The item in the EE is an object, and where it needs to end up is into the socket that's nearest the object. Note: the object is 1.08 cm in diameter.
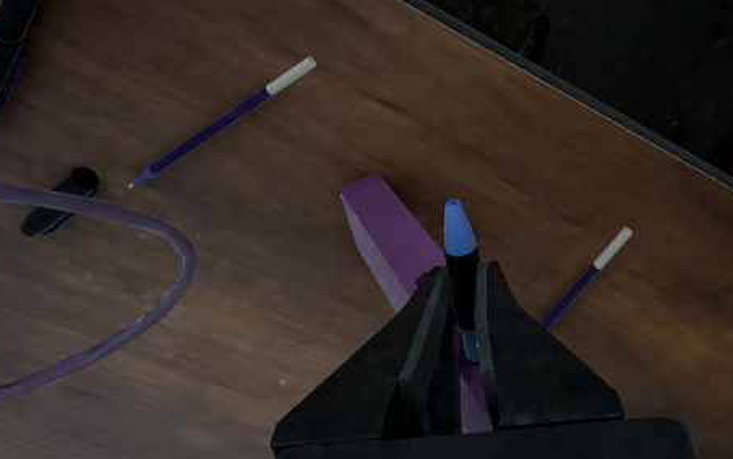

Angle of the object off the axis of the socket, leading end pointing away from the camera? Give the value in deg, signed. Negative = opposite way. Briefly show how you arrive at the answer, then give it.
If it were straight, the object would be seen about 40° from end-on
It's seen about 50° from end-on
Its back end leans 50 - 40 = 10° away from the camera, so its leading end points toward the camera
=> -10

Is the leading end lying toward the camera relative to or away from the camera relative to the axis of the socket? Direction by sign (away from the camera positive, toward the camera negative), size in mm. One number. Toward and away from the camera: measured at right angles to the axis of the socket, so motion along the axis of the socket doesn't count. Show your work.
Leading end at [479, 353], socket at [481, 351]
Gap along the axis ≈ 2.3 mm
Pushed straight in, it lands at [480, 358]
Its miss has a component of 6.4 px toward the camera
Scale that way ≈ 2.52 px/mm
Offset = 6.4 / 2.52 = 2.5 mm
=> -2.5
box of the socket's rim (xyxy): [463, 336, 499, 366]
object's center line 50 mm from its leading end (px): [454, 214]
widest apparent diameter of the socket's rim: 36 px
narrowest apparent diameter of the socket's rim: 29 px
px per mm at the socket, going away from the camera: 2.5
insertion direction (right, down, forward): [0.17, 0.85, 0.49]
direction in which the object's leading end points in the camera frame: [0.16, 0.93, 0.34]
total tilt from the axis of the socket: 10 degrees
